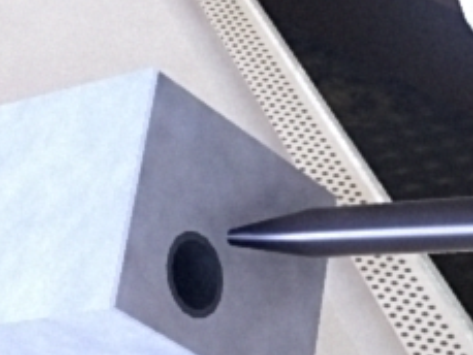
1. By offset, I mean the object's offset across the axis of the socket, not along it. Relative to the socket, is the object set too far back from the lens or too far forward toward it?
Too far back from the lens, 6.2 mm.
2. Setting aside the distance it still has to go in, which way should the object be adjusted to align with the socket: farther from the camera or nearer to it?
Nearer
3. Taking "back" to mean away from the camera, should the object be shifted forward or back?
forward
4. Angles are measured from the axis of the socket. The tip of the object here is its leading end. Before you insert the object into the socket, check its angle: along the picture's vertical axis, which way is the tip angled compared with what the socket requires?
Up
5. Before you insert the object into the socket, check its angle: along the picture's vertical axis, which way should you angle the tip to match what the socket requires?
Down
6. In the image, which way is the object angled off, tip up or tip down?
Tip up
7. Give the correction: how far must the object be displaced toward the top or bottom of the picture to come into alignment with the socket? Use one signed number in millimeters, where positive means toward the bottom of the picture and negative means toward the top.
+3.6 mm
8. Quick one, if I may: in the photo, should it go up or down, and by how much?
Down, 3.6 mm
